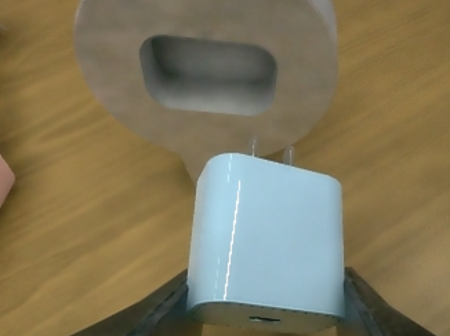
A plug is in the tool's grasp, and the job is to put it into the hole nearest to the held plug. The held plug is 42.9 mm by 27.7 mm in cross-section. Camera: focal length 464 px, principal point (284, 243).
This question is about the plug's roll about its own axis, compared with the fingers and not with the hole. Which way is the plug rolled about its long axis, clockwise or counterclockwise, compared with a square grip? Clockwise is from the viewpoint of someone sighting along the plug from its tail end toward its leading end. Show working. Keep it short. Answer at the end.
Across its leading end, its midline runs from (250, 137) to (290, 148)
Square in the fingers, that would run from (249, 143) to (292, 143)
So it's rolled about 24° clockwise
Final answer: clockwise
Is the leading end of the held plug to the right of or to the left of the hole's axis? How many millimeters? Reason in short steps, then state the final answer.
Leading end at (271, 143), hole at (209, 78)
Gap along the axis ≈ 31.6 mm
Pushed straight in, it lands at (274, 76)
Its miss has a component of 63.8 px right
Scale that way ≈ 2.79 px/mm
Offset = 63.8 / 2.79 = 22.9 mm
Final answer: 22.9 mm right
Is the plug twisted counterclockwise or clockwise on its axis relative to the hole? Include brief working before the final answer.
Across its leading end, its midline runs from (250, 137) to (290, 148)
Matched to the hole, that would run from (249, 141) to (292, 144)
So it's rolled about 18° clockwise
Final answer: clockwise
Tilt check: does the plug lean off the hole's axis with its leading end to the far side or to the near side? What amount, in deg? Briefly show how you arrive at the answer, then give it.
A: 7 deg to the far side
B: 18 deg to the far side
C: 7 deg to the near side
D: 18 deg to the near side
If it were straight, the plug would be seen about 48° from end-on
It's seen about 55° from end-on
Its tail end leans 55 - 48 = 7° to the far side, so its leading end points to the near side
Final answer: C
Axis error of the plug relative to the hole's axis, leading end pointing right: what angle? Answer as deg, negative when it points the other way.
-1
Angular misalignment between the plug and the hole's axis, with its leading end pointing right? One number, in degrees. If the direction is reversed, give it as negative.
-1
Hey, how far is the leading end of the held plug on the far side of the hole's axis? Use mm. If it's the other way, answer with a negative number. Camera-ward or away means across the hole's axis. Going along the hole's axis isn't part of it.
-5.1
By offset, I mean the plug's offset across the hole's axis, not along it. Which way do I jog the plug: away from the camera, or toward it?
away
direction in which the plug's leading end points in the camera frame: [0.02, -0.92, 0.38]
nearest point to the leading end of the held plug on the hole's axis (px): (200, 145)
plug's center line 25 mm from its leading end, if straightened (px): (268, 206)
